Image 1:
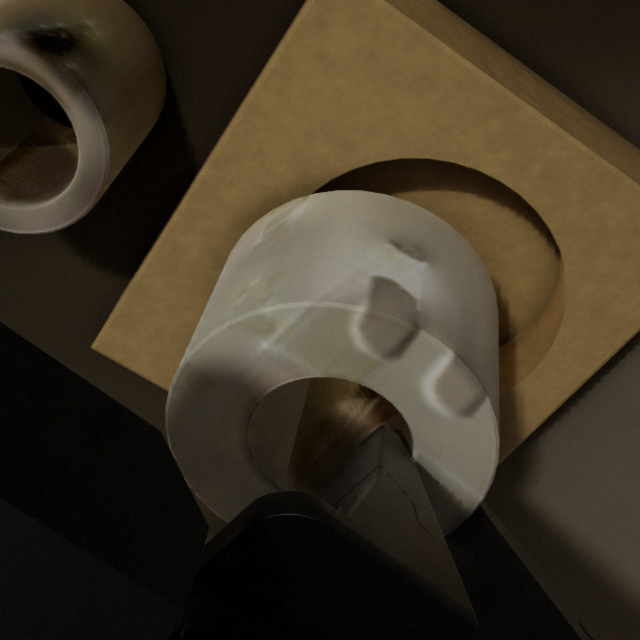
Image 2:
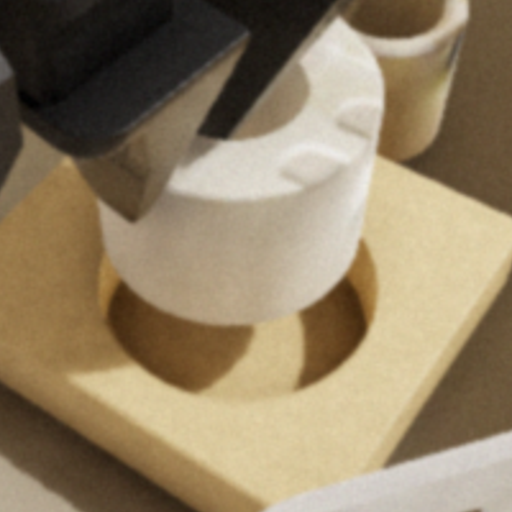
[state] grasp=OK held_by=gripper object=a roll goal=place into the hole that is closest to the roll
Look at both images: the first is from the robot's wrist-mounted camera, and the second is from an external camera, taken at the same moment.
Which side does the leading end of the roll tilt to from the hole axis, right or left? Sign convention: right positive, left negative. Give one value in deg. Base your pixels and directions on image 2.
1
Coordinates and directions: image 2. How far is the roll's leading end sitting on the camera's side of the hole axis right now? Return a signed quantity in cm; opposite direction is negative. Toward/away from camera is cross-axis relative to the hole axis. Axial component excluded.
-1.2
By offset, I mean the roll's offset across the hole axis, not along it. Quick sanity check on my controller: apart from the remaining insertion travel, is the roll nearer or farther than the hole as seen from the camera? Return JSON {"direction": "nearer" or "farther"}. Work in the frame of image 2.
{"direction": "farther"}
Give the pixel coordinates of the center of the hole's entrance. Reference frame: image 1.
[415, 297]
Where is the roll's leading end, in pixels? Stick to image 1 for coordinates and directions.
[356, 318]
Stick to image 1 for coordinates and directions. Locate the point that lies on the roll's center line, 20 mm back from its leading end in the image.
[345, 373]
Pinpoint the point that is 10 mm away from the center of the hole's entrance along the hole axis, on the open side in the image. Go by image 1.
[413, 321]
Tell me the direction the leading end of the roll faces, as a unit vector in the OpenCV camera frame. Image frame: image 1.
[0.10, -0.56, 0.82]
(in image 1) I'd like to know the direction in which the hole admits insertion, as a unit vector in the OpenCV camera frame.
[0.09, -0.56, 0.82]
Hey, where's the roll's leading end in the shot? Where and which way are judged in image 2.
[229, 219]
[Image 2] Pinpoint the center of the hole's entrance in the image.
[236, 279]
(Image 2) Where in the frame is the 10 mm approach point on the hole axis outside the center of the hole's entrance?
[238, 253]
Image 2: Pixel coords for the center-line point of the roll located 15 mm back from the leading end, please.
[230, 176]
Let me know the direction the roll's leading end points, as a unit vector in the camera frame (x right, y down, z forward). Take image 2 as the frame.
[0.07, 0.57, 0.82]
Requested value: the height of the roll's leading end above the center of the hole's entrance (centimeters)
0.7
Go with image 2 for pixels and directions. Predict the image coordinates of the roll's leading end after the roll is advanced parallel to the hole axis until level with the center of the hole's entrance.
[229, 238]
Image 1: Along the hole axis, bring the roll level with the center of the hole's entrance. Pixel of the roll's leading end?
[360, 301]
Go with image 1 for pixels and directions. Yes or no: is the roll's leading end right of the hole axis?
no
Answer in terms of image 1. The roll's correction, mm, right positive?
12 mm
